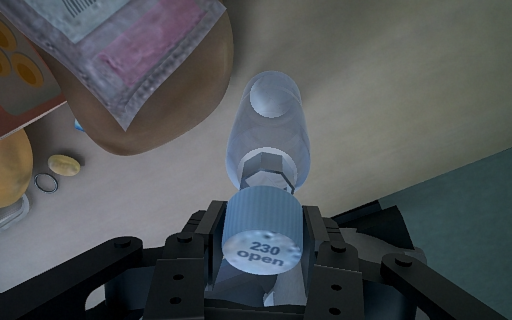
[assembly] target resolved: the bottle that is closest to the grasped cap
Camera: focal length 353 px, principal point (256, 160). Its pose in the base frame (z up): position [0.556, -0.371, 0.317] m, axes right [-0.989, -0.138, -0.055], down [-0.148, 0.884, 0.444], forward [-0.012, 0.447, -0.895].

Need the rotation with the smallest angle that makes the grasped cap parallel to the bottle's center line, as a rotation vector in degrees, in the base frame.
[15, 1, 0]
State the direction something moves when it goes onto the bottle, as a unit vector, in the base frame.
[0.00, 0.00, -1.00]
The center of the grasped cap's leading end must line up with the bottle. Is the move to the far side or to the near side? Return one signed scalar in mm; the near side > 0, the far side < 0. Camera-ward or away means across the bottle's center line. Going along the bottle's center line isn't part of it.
-2.0
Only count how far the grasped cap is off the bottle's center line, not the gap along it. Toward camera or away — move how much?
2.0 mm away from the camera.
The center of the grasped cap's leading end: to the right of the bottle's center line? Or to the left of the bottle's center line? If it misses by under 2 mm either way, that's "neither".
neither
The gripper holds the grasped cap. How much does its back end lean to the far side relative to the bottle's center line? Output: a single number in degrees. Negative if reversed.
+15
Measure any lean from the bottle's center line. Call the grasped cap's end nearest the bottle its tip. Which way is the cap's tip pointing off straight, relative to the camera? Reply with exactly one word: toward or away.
toward
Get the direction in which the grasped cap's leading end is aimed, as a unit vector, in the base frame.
[0.02, -0.26, -0.96]
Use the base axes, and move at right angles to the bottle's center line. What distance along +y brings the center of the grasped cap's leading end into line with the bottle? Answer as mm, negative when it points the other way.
+1.9
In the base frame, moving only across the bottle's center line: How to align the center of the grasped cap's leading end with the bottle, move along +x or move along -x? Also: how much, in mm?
-x, 0.4 mm
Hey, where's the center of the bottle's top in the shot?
(266, 193)
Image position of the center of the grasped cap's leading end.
(264, 211)
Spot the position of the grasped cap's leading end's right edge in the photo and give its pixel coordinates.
(302, 213)
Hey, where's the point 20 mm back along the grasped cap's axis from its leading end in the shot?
(261, 249)
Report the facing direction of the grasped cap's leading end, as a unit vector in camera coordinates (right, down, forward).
[0.07, -0.66, 0.75]
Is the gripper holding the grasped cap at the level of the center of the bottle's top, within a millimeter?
no
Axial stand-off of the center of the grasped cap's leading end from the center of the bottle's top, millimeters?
18.1 mm
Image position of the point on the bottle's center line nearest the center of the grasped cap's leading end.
(264, 214)
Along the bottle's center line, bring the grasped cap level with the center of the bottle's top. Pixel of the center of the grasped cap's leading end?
(265, 189)
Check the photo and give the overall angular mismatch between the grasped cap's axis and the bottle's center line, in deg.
15°
